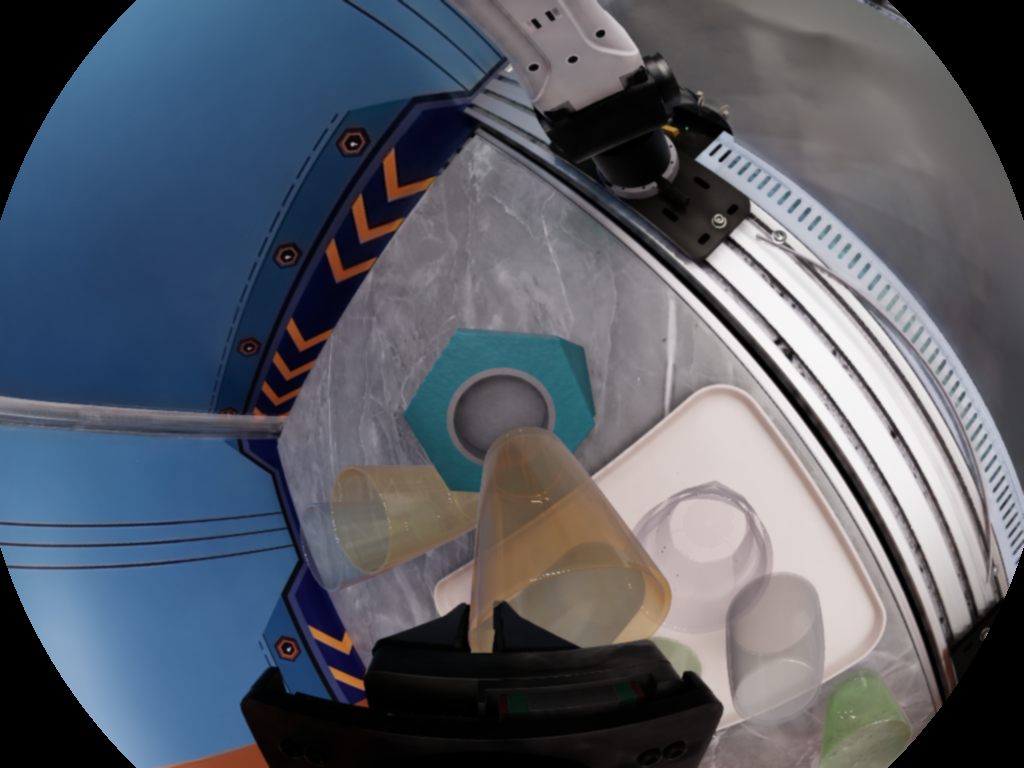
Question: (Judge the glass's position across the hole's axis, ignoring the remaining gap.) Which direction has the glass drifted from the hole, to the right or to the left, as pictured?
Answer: It has drifted to the right.
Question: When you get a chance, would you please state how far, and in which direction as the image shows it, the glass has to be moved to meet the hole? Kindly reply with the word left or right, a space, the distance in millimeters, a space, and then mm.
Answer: left 9.9 mm
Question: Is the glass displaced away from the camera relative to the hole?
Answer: Yes
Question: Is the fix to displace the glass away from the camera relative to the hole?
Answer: No
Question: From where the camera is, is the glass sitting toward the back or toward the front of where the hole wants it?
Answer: back
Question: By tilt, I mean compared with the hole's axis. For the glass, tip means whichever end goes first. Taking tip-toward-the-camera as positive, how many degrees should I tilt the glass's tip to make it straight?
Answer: -2 degrees
